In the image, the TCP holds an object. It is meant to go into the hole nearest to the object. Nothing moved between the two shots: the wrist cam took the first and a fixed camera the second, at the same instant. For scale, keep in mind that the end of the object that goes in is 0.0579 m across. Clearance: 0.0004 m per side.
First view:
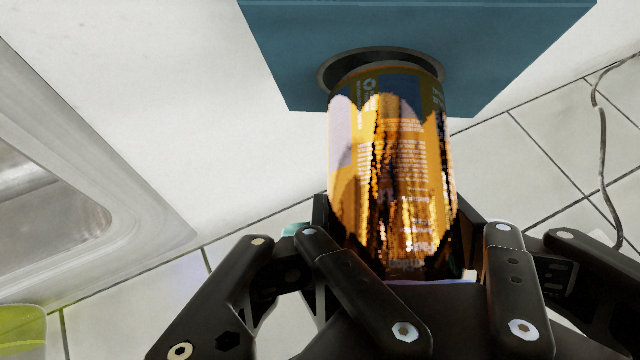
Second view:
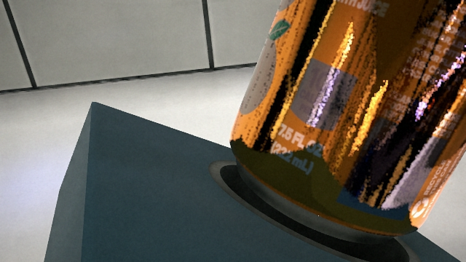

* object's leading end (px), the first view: (382, 89)
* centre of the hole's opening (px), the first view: (378, 81)
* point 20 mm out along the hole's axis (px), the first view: (376, 117)
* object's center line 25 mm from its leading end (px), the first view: (385, 133)
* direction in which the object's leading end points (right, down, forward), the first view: [0.00, -0.96, 0.30]
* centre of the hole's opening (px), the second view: (311, 208)
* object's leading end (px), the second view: (313, 192)
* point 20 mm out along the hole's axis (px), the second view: (339, 146)
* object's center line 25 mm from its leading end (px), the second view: (350, 115)
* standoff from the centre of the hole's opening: 5 mm
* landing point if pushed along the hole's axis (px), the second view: (306, 207)
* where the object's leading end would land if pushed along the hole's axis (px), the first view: (383, 80)
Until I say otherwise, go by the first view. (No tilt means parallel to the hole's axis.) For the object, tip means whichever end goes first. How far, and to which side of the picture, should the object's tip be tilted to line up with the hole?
5° to the right
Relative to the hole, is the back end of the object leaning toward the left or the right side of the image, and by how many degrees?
Toward the right side, 5 degrees
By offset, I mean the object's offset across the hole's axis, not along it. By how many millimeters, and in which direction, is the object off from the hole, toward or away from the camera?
1 mm toward the camera
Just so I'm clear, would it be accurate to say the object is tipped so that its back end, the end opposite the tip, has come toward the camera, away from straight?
Yes
